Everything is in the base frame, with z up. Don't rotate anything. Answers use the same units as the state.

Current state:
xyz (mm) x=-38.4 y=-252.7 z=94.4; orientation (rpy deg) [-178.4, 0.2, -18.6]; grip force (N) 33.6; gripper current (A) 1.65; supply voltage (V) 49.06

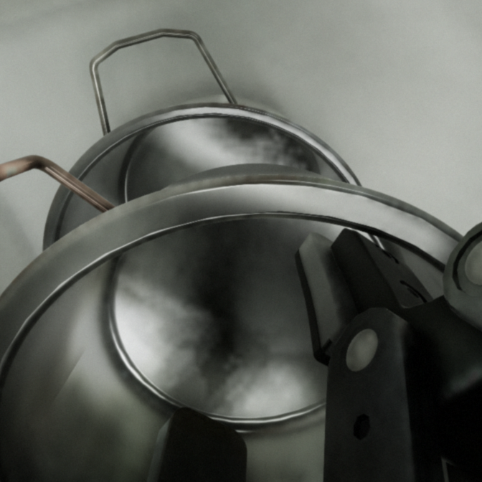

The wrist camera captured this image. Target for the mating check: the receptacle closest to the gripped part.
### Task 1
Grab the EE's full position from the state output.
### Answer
x=-38.4 y=-252.7 z=94.4

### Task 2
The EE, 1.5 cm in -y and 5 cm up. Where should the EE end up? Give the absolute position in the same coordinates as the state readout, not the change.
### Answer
x=-38.4 y=-267.7 z=144.4
